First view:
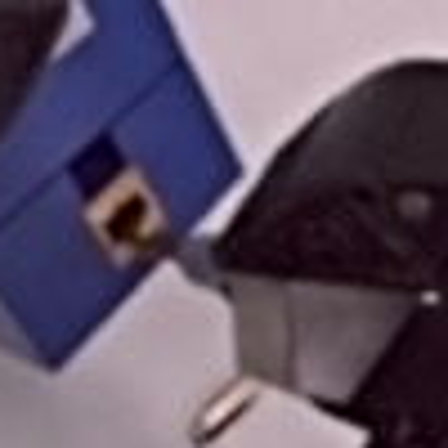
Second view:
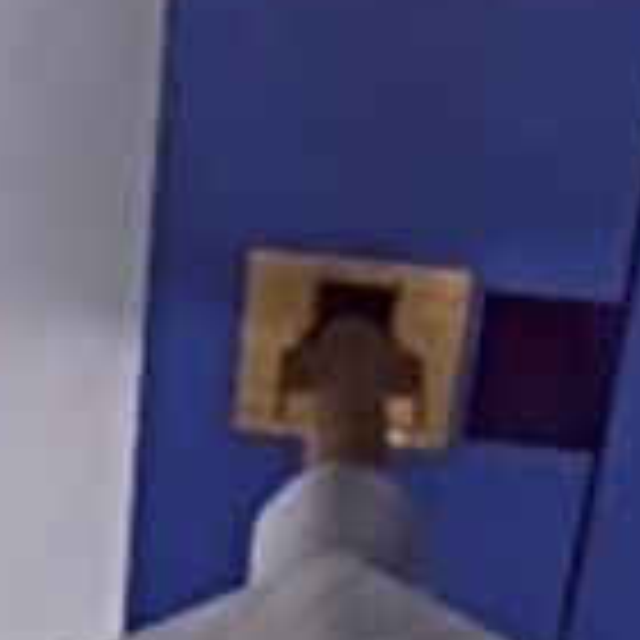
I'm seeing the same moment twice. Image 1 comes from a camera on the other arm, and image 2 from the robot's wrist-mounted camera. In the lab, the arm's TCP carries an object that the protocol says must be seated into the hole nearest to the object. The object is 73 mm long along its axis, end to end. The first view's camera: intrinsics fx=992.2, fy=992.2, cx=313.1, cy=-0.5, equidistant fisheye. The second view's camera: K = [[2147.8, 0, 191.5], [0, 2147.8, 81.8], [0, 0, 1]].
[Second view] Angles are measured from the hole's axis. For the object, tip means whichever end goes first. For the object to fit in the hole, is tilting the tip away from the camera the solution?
No
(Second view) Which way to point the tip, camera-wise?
Toward the camera.
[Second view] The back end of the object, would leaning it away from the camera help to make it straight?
Yes
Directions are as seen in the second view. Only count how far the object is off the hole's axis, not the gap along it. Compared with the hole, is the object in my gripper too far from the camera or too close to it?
It's too close to the camera.
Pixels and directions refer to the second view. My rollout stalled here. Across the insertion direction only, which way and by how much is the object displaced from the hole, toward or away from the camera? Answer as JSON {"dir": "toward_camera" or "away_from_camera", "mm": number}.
{"dir": "toward_camera", "mm": 4.0}
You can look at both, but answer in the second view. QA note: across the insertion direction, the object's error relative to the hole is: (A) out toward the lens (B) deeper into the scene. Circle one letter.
A
